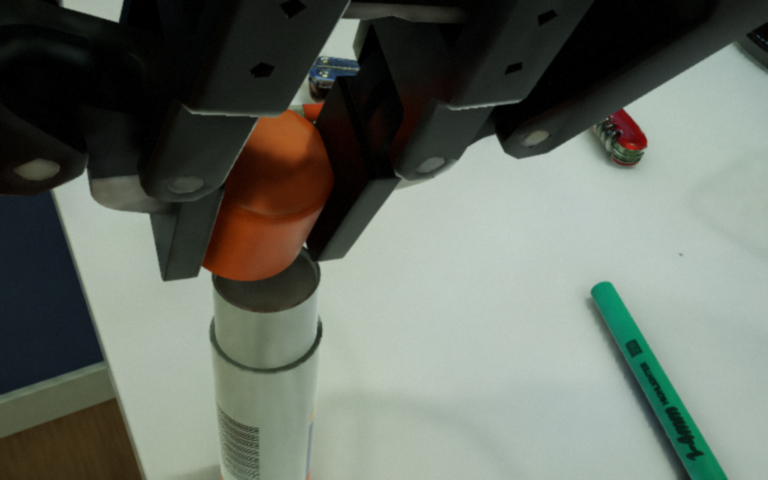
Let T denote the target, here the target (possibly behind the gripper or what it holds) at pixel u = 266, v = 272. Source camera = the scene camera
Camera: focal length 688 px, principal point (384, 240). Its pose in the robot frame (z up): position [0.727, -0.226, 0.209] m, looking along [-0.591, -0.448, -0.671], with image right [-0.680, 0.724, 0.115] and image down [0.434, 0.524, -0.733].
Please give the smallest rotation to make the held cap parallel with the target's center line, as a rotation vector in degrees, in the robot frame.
[22, -2, 0]
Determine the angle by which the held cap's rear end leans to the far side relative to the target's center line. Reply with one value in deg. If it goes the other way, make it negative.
-19
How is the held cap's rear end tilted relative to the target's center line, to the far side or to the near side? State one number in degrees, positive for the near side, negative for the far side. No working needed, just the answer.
19
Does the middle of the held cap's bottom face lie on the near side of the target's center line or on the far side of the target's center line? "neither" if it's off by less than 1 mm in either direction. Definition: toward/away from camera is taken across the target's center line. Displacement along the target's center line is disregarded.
Far side
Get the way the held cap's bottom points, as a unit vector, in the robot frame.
[-0.04, -0.37, -0.93]
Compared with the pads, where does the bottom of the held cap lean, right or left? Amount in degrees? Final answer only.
Left, 1°
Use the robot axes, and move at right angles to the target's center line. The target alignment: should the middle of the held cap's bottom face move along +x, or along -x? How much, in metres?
-x, 0.002 m
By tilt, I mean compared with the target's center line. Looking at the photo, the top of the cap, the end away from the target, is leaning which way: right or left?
right
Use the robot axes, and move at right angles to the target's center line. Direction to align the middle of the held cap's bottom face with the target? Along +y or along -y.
+y
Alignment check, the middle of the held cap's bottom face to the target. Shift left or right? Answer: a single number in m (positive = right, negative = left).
0.005
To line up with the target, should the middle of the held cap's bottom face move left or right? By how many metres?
Right, 0.005 m
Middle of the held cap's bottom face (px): (241, 223)
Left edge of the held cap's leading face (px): (175, 217)
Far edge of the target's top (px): (265, 235)
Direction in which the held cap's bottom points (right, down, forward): [-0.35, 0.47, 0.81]
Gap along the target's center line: 0.011 m
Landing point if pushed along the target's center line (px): (243, 260)
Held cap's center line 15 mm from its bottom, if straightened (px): (240, 166)
